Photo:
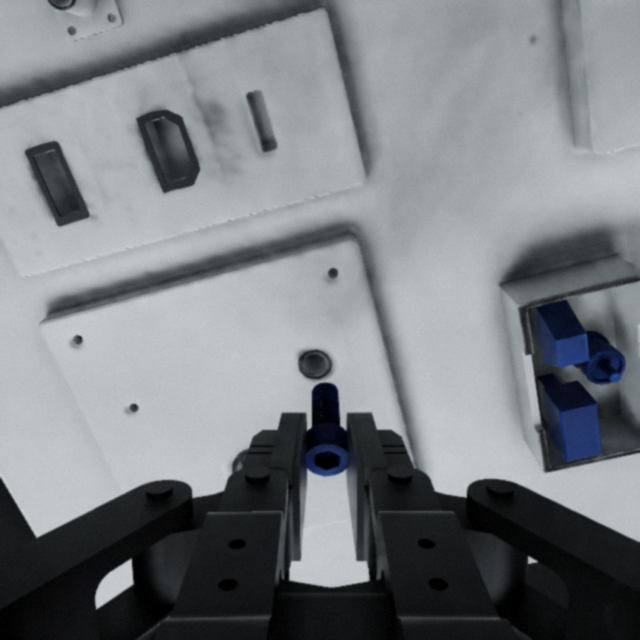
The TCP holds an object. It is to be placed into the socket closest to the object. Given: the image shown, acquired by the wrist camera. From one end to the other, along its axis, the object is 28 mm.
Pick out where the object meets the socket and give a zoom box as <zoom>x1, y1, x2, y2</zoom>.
<zoom>250, 310, 410, 470</zoom>
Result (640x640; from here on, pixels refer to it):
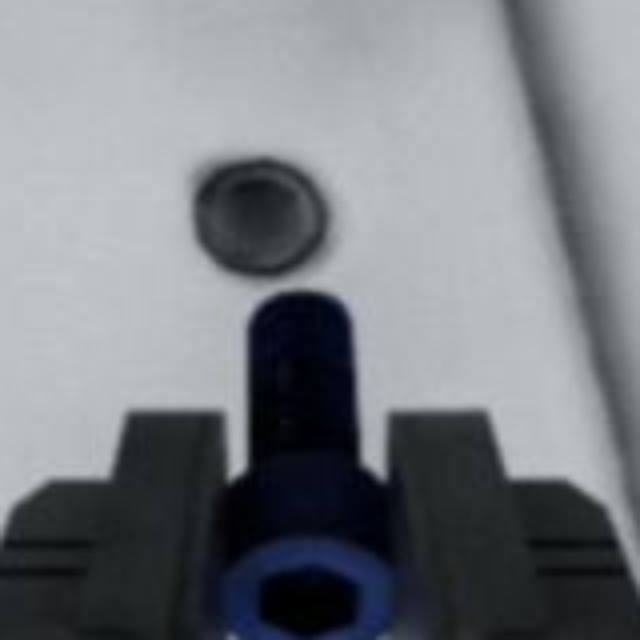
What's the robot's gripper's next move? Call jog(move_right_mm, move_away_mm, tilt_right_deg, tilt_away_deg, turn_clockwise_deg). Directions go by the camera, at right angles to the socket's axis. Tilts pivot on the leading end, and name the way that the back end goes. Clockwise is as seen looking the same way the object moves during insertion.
jog(-3.4, 1.9, -1, -12, 0)
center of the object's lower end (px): [299, 325]
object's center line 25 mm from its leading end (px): [308, 569]
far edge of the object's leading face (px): [298, 365]
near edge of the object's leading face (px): [300, 284]
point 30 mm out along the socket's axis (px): [254, 401]
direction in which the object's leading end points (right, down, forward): [-0.02, -0.56, 0.83]
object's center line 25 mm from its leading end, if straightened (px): [301, 510]
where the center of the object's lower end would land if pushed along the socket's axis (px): [298, 199]
